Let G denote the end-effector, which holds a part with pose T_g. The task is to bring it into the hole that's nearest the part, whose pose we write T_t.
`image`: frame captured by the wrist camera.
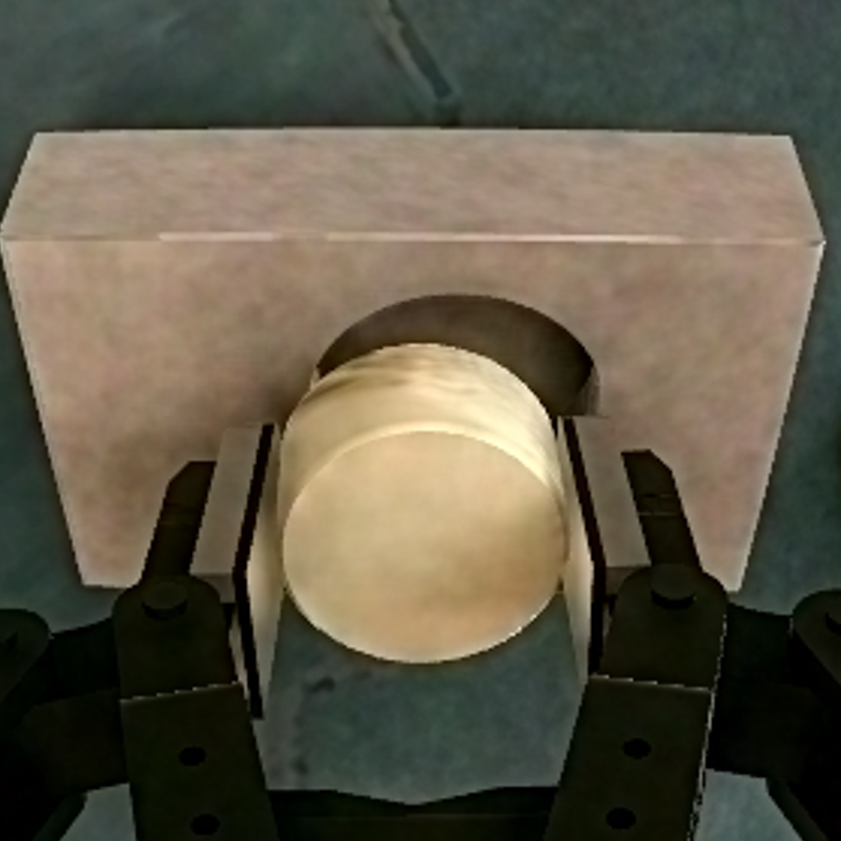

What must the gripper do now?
Tilt the part's back end 3° left and 15° to the far side, pivoting on its leading end. Shift the part 5.2 mm right. Then guide it straight in.
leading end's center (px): [418, 469]
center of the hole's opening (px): [455, 407]
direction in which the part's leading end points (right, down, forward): [-0.01, -0.48, 0.87]
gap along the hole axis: 12.1 mm
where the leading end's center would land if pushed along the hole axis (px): [419, 408]
